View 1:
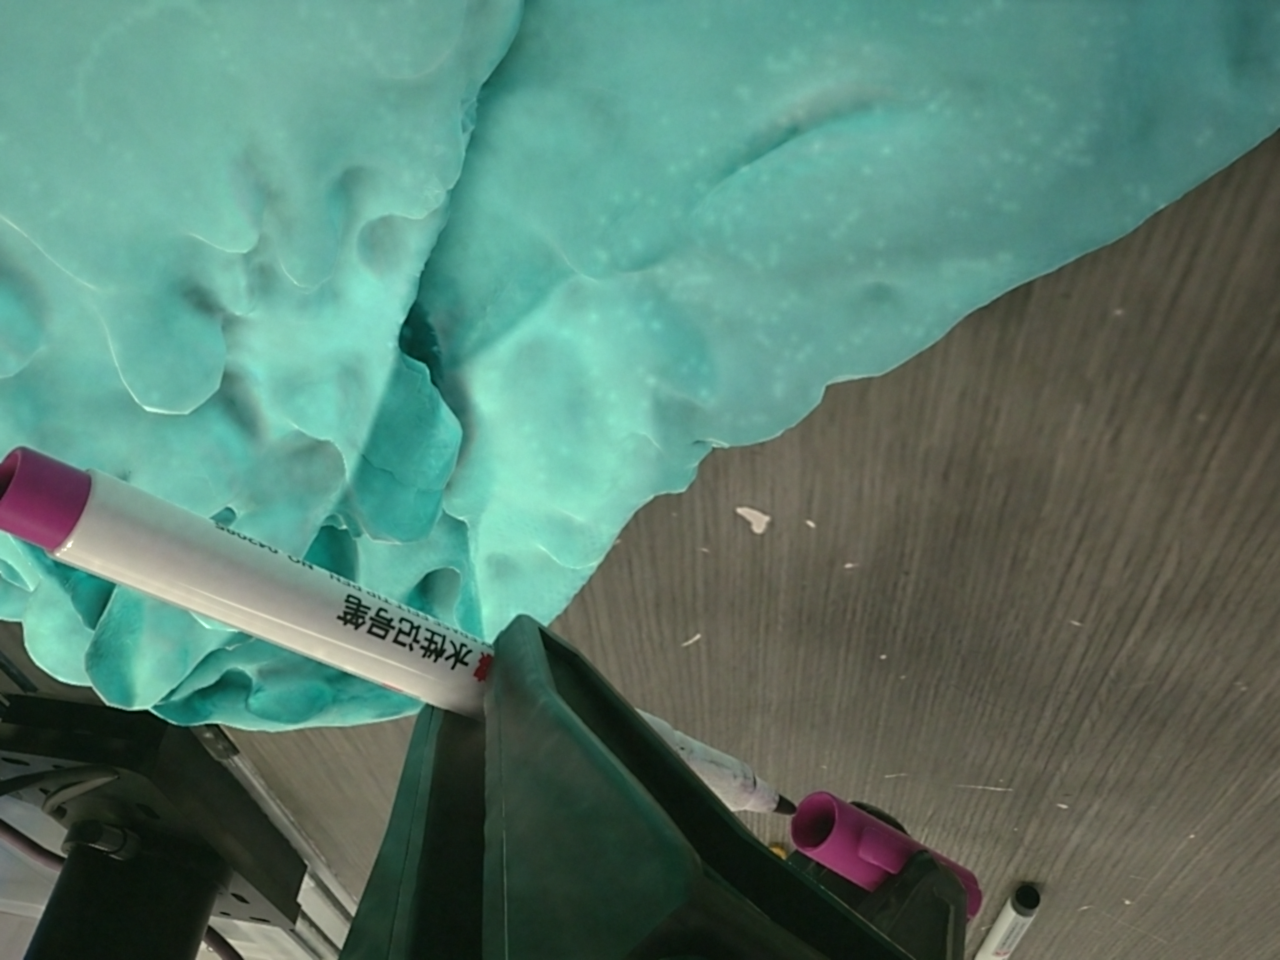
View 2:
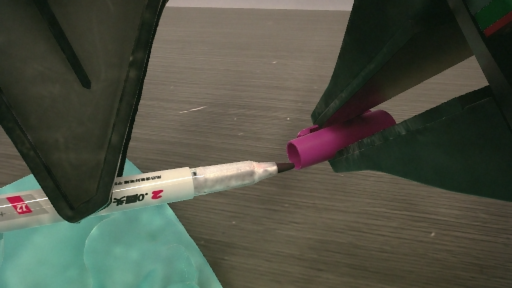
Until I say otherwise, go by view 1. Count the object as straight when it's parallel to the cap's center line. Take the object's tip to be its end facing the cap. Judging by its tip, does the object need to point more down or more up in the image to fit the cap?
down

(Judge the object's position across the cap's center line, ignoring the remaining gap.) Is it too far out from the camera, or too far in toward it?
Too far out from the camera, 4 mm.

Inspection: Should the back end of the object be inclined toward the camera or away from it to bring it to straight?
The back end should be inclined 8° away from the camera.

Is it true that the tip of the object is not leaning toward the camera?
Yes
